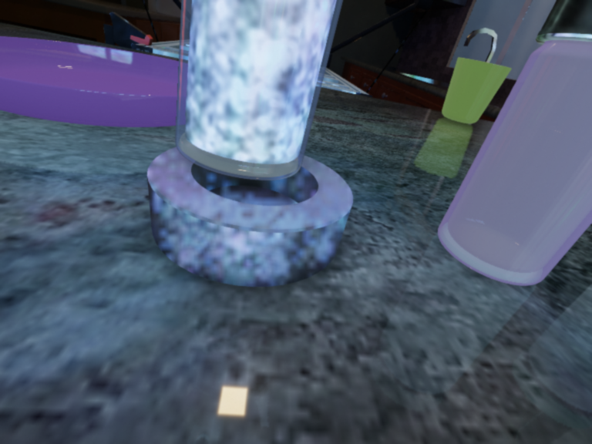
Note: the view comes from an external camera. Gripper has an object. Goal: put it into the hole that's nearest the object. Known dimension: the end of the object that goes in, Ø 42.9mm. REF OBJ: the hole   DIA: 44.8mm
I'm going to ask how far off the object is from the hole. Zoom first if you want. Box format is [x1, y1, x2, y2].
[70, 0, 360, 290]
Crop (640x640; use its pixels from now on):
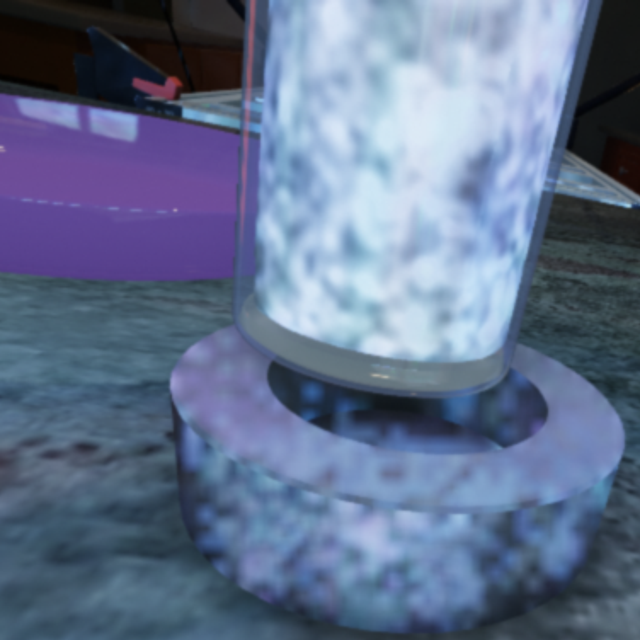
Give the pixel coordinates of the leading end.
x=375, y=350
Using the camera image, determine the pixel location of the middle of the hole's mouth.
x=413, y=384
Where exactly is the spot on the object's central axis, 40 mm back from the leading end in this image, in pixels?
x=420, y=60
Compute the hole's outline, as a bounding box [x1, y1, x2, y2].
[267, 332, 547, 454]
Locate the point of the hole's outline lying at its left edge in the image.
x=269, y=364
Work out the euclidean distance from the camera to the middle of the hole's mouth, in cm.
10.8 cm
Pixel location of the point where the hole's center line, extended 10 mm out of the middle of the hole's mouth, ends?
x=421, y=324
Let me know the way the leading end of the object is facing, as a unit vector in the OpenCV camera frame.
[-0.23, 0.86, 0.45]
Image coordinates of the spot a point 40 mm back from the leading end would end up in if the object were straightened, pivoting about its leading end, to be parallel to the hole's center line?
x=403, y=54
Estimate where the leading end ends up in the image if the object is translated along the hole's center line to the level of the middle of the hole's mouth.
x=373, y=374
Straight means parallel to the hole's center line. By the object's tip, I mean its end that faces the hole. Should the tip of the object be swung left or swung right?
It should be swung right.
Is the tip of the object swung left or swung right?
It's swung left.
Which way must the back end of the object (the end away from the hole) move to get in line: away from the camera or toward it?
Toward it
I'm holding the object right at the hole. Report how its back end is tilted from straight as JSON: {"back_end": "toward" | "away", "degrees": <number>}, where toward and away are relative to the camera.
{"back_end": "away", "degrees": 4}
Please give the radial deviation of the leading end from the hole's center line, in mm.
7 mm
